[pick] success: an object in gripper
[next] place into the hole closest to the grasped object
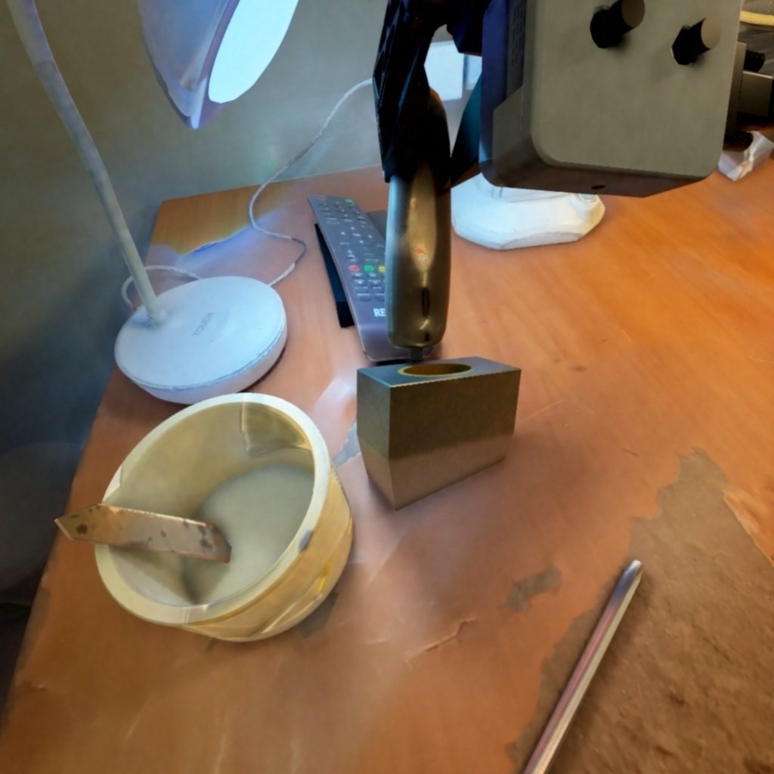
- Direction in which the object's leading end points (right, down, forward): [-0.01, 0.95, 0.31]
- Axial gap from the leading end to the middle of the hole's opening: 1.8 mm
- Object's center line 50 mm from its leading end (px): (419, 261)

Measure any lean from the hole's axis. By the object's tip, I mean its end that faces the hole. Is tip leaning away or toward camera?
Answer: away

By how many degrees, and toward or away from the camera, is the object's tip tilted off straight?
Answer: 1.5 degrees, away from the camera.
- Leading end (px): (416, 358)
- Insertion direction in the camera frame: [-0.02, 0.96, 0.28]

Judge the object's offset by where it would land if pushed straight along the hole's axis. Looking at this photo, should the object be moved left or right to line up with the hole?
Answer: It should be moved right.

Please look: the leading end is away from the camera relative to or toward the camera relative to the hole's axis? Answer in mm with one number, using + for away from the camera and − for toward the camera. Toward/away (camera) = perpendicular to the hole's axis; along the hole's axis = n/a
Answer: 14.9

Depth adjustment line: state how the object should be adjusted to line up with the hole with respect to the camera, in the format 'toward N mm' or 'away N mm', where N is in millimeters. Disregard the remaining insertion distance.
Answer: toward 14.9 mm
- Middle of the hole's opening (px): (438, 369)
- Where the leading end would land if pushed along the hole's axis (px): (416, 361)
